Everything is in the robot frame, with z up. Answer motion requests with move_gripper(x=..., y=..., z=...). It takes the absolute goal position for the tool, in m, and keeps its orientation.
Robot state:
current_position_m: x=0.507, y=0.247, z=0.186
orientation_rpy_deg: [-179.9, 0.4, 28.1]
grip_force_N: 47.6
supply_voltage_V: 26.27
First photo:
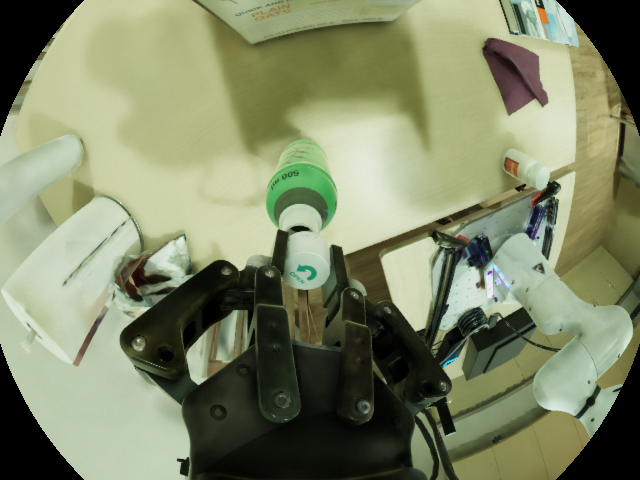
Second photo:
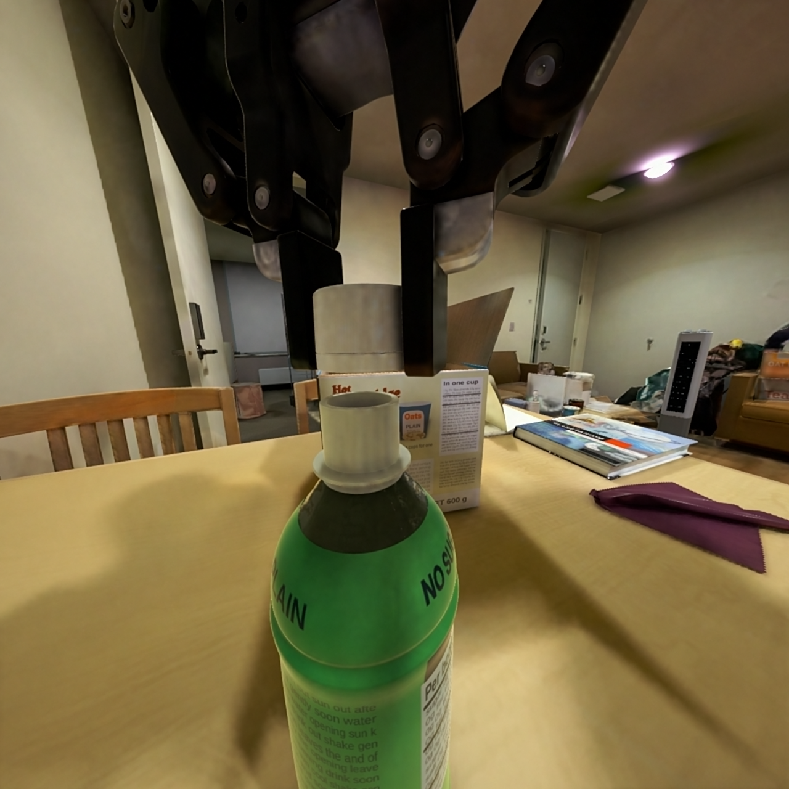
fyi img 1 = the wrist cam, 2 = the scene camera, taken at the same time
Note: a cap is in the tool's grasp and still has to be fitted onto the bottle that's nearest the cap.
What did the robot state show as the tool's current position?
x=0.507, y=0.247, z=0.186
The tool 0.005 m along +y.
move_gripper(x=0.507, y=0.252, z=0.186)
